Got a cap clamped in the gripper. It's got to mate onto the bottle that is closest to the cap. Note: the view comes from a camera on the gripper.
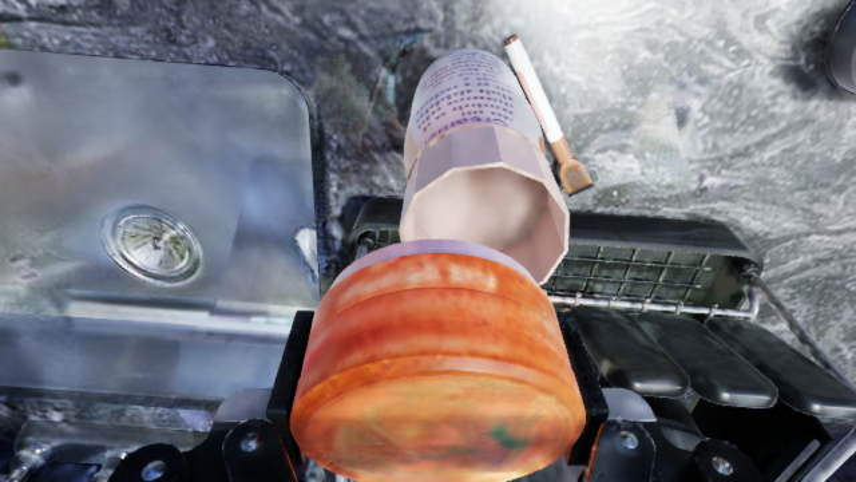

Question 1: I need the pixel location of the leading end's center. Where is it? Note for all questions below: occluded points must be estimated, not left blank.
(433, 316)
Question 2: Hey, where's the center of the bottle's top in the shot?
(483, 240)
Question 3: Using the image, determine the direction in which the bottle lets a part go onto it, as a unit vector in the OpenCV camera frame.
[0.04, -0.56, 0.83]
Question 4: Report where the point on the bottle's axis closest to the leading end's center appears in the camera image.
(492, 317)
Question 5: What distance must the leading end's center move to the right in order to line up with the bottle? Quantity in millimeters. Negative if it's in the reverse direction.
18.0
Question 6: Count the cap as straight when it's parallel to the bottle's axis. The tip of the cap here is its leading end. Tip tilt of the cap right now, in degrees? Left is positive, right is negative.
+2°
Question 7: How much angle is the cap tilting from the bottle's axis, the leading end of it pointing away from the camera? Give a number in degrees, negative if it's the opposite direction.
-10
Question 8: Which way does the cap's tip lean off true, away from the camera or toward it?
Toward
